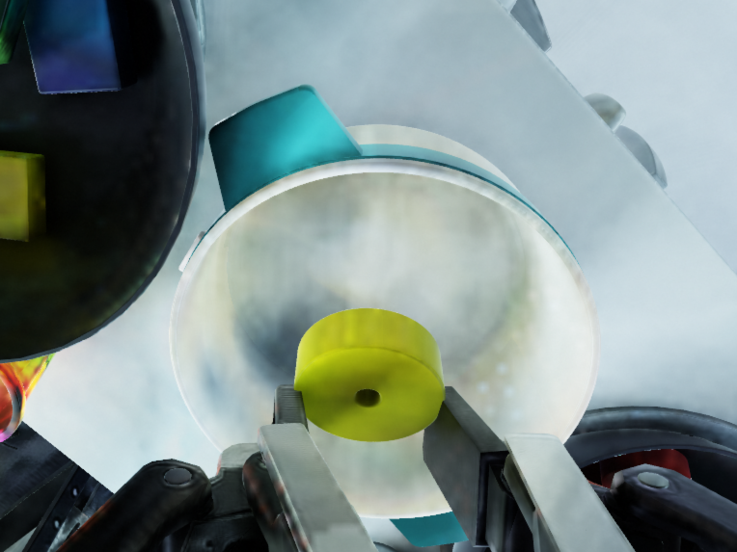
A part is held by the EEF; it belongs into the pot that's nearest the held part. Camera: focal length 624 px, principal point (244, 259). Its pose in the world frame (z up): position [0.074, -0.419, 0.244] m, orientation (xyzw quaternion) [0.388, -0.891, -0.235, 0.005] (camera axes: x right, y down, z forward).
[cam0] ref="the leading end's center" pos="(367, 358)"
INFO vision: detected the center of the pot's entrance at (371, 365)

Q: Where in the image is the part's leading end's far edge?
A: (368, 402)
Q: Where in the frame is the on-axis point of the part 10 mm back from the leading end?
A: (367, 387)
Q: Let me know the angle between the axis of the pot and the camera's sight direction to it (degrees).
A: 34.6
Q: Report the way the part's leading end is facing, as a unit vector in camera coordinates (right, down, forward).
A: [0.15, -0.62, 0.77]
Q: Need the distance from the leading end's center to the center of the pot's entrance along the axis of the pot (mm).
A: 15.5
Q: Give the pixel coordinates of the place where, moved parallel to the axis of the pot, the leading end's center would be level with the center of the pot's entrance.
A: (367, 327)
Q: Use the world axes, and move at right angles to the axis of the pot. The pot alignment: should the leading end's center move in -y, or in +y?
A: +y
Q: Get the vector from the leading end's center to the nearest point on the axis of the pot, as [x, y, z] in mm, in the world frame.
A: [-10.7, 7.7, 0.0]
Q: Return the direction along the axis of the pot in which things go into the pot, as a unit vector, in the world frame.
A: [0.00, 0.00, -1.00]
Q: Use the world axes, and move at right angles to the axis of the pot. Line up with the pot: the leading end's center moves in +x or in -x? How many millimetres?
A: 10.7 mm -x
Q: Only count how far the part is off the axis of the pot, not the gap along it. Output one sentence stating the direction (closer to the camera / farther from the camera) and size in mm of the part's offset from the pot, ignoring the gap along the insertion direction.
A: The part is 13.2 mm closer to the camera.
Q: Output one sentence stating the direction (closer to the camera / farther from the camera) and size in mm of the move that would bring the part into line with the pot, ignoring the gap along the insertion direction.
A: Move it 13.2 mm farther from the camera.
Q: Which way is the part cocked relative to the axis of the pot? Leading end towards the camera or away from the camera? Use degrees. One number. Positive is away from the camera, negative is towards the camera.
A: -13.4
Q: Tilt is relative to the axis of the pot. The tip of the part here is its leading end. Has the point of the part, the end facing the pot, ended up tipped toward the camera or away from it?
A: Toward the camera
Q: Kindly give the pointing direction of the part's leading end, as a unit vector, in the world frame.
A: [0.18, -0.15, -0.97]
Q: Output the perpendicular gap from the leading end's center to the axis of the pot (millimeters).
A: 13.2
